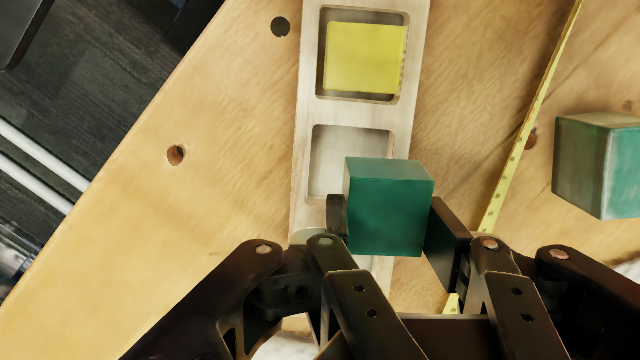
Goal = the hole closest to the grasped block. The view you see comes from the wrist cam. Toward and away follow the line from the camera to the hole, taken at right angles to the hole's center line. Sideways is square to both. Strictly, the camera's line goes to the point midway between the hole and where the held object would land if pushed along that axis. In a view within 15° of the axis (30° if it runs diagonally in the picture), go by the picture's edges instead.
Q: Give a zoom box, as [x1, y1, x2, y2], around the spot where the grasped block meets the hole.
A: [250, 20, 500, 270]
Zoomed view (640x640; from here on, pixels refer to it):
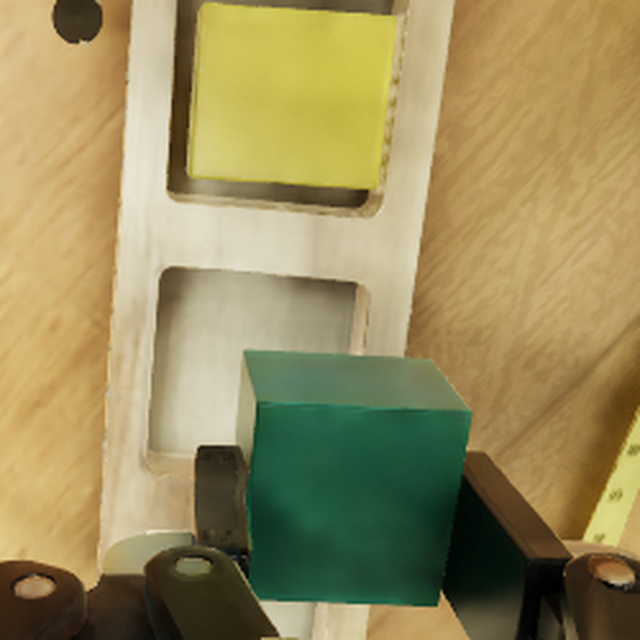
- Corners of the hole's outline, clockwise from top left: [159, 264], [372, 282], [344, 489], [143, 473]
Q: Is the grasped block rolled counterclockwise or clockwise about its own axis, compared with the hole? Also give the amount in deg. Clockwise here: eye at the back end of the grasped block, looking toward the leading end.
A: 1° counterclockwise
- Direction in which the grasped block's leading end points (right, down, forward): [-0.03, -0.38, 0.92]
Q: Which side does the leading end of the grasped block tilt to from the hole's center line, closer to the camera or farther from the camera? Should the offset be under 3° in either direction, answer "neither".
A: Closer
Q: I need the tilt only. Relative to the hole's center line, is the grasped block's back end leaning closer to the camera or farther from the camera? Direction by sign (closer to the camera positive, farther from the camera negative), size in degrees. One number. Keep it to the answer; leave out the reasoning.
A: -7
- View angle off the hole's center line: 15°
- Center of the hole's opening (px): [254, 380]
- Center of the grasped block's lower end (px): [326, 445]
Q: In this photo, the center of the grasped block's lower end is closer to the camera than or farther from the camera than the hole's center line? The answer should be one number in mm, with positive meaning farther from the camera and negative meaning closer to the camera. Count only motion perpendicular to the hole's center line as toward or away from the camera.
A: 11.3
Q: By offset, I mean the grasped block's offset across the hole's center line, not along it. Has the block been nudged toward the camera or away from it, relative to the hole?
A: Away from it
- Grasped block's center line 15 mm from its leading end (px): [341, 484]
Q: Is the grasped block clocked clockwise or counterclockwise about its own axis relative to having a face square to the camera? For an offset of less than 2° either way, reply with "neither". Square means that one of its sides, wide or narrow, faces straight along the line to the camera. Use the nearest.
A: Clockwise
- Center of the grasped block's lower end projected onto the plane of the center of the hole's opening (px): [316, 421]
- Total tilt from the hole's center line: 7°
